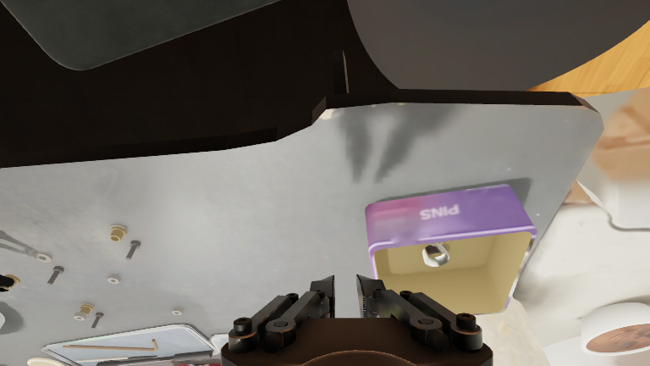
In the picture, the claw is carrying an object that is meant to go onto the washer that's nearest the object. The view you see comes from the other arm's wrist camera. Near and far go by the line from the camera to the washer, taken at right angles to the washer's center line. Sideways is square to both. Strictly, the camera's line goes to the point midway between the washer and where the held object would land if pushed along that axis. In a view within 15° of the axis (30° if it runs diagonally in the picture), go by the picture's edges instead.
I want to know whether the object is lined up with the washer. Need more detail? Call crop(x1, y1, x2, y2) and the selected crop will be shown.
crop(0, 210, 100, 310)
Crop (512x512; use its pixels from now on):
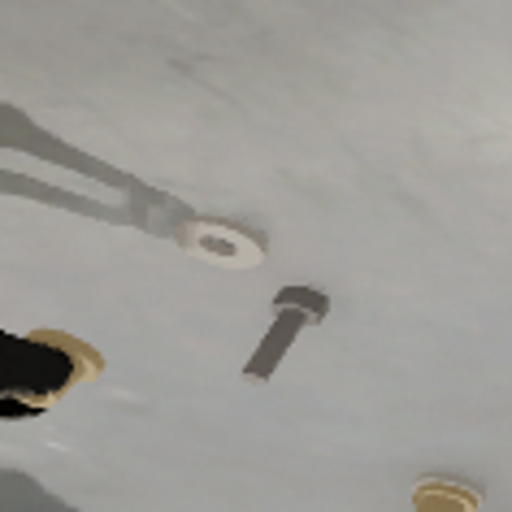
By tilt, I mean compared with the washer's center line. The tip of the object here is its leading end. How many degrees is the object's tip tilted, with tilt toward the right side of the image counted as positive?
8°
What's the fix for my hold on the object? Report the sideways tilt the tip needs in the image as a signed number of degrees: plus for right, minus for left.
-8°
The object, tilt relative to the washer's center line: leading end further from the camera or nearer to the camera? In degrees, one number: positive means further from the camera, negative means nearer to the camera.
1
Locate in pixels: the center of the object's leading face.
(66, 351)
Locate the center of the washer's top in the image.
(218, 246)
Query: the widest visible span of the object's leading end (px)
84 px
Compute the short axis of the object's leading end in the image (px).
34 px
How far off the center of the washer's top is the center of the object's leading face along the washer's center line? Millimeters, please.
26.5 mm
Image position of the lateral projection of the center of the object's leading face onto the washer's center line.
(133, 362)
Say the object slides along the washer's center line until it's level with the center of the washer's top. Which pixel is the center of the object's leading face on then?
(155, 234)
